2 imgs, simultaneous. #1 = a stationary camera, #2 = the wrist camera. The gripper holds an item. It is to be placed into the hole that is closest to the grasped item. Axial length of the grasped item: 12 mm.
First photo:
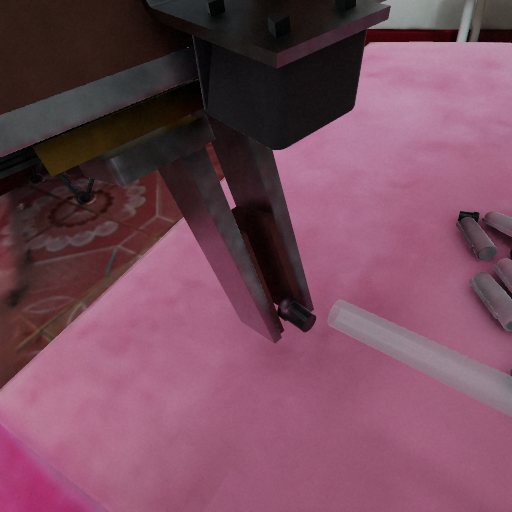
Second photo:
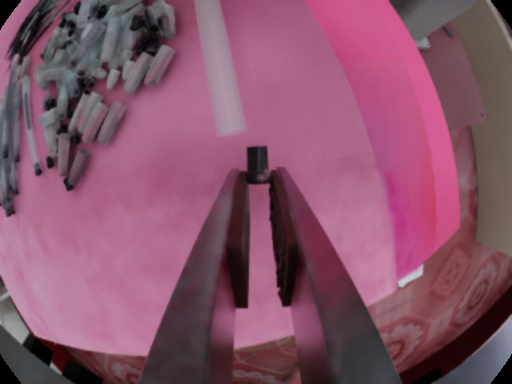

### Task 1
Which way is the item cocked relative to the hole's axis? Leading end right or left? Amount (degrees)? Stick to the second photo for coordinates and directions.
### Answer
right, 9°

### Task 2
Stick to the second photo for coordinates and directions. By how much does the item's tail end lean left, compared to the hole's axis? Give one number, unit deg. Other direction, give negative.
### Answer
9

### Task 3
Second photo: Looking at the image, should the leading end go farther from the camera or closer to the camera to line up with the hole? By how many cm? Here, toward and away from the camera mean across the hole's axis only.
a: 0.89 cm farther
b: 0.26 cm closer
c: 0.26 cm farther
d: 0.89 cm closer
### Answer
b

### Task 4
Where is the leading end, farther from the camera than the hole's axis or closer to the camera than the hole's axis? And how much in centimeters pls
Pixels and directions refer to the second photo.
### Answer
farther, 0.26 cm

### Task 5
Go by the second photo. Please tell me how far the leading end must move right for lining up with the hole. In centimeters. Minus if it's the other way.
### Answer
-0.69

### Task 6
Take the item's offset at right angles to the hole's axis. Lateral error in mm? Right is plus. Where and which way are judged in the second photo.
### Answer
6.9 mm
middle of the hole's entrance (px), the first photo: (335, 312)
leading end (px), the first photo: (309, 323)
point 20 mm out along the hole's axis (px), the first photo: (286, 289)
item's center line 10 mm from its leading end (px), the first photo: (288, 308)
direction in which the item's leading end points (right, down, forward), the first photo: [0.67, 0.43, -0.61]
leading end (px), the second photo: (256, 147)
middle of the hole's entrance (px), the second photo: (232, 132)
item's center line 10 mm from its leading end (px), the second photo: (258, 177)
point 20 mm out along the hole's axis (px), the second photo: (244, 194)
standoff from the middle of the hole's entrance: 0.59 cm
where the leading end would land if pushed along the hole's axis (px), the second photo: (253, 129)
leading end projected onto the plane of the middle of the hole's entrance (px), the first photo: (324, 331)
